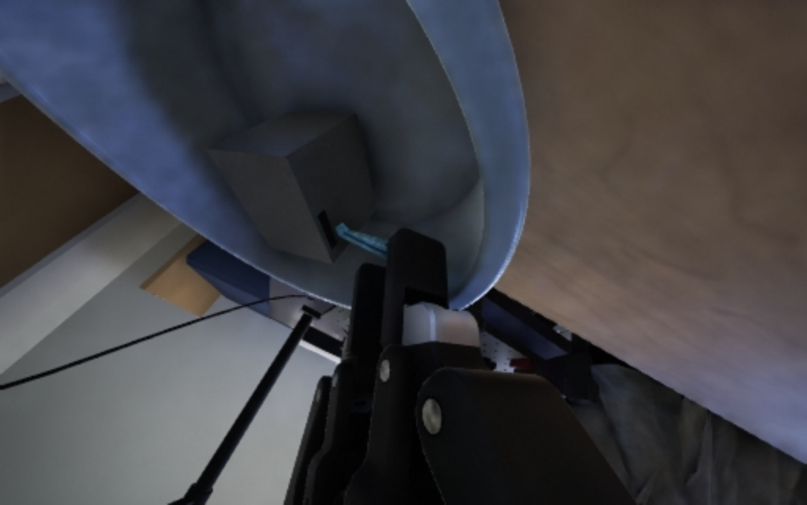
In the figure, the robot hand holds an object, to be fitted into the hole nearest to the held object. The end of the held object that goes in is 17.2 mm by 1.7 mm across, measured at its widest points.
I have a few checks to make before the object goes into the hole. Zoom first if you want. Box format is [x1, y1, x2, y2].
[270, 160, 430, 320]
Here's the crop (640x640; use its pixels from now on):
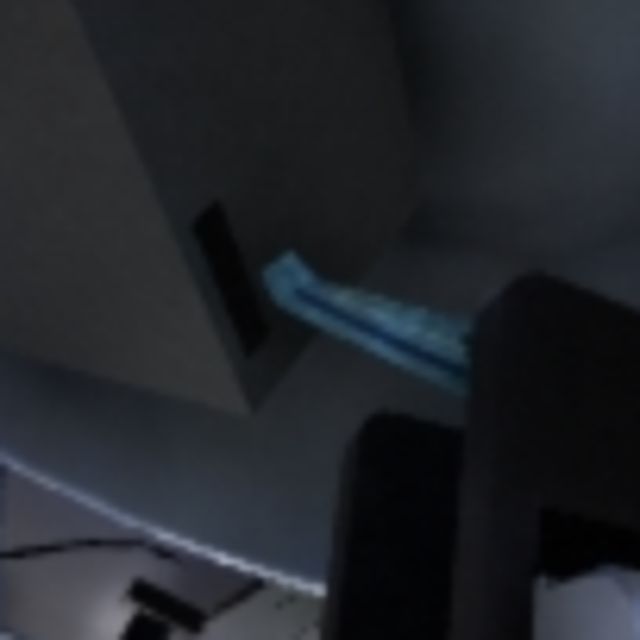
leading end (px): (266, 275)
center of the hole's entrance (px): (233, 283)
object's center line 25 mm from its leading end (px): (448, 353)
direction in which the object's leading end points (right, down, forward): [-0.88, -0.37, 0.30]
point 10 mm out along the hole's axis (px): (306, 299)
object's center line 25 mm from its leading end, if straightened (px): (458, 316)
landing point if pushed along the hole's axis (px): (246, 271)

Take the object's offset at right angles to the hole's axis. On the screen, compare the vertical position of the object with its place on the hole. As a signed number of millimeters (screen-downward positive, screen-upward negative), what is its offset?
-1.7 mm

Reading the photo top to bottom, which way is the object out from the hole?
Toward the top

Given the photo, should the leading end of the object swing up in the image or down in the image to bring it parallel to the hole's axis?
down

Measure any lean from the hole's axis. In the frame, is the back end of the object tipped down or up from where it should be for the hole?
down
